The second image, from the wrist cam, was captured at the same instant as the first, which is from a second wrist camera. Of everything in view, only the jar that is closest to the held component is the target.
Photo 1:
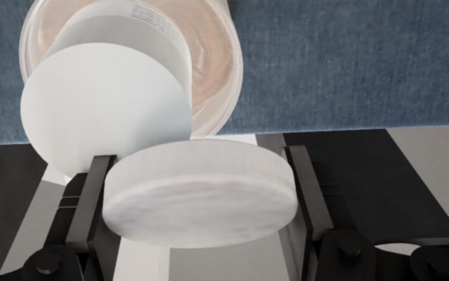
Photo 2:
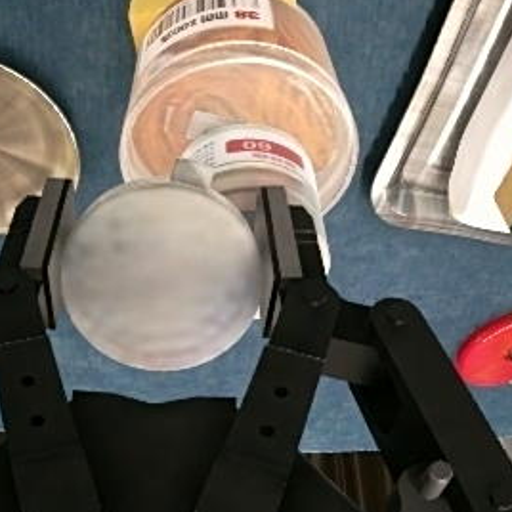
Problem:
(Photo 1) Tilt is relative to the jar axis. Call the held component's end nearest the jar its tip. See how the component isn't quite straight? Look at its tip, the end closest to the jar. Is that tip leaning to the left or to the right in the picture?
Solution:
Left
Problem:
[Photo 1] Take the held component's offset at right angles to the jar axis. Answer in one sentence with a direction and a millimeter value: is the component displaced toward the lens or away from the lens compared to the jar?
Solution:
It is displaced 8.2 mm away from the lens.
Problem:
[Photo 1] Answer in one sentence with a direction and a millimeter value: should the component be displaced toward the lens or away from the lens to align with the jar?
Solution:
It should be displaced 8.2 mm toward the lens.
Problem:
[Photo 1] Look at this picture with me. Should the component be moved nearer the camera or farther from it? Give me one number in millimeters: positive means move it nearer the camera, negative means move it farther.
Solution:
+8.2 mm
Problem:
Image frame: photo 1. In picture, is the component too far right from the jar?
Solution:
Yes
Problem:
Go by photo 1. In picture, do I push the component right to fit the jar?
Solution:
No
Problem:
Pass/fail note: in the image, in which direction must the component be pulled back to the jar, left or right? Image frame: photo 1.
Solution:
Left
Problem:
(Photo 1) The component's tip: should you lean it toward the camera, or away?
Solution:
away
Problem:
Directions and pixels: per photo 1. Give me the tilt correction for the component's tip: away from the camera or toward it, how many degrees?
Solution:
Away from the camera, 27°
